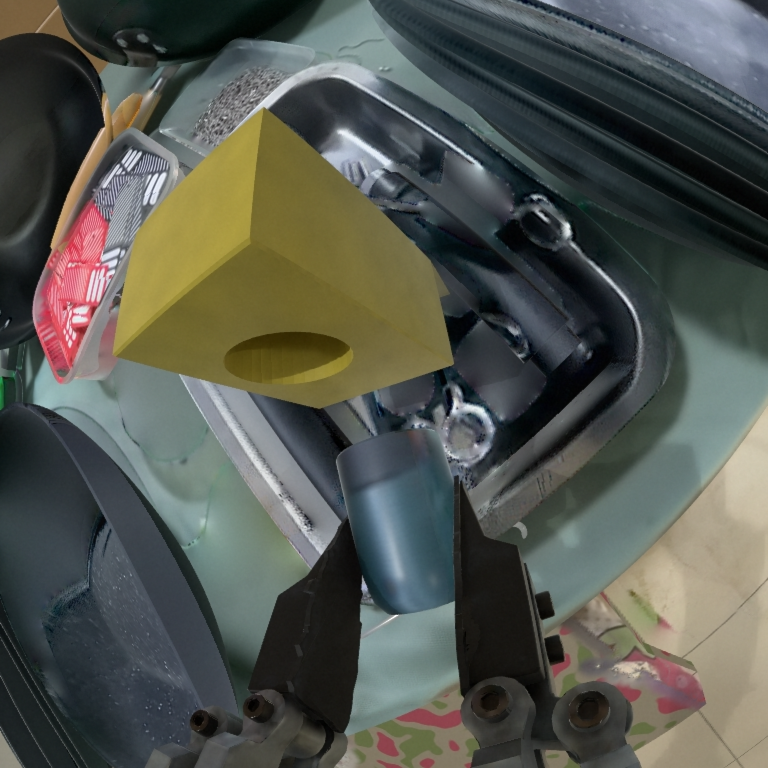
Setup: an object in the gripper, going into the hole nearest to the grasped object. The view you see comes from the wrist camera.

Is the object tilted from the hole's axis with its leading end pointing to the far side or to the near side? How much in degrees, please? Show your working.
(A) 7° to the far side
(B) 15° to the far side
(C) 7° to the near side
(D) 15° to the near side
Leading end at (387, 448)
30 mm back along its center line: (415, 551)
If it were straight, that would be at (402, 553)
The difference has a component of 2.1 px to the near side
At about 0.62 px/mm, that's 2.1 / 0.62 = 3.4 mm
Its back end leans asin(3.4 / 30) = 7° that way, so its leading end points to the far side
Answer: A
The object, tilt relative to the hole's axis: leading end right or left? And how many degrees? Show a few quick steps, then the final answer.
Leading end at (387, 448)
30 mm back along its center line: (415, 551)
If it were straight, that would be at (402, 553)
The difference has a component of 11.1 px right
At about 3.69 px/mm, that's 11.1 / 3.69 = 3.0 mm
Its back end leans asin(3.0 / 30) = 6° that way, so its leading end points left
Answer: 6° left
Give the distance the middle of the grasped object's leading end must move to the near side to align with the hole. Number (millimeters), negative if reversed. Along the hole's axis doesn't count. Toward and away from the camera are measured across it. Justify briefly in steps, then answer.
Leading end at (387, 448), hole at (288, 361)
Gap along the axis ≈ 24.0 mm
Pushed straight in, it lands at (376, 368)
Its miss has a component of 15.7 px to the far side
Scale that way ≈ 1.33 px/mm
Offset = 15.7 / 1.33 = 11.8 mm
Answer: +11.8
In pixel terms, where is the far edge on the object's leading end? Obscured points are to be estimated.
(384, 461)
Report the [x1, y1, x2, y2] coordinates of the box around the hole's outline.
[223, 331, 353, 384]
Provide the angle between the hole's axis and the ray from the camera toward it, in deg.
67
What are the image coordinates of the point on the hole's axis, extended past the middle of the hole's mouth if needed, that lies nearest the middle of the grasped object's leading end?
(294, 450)
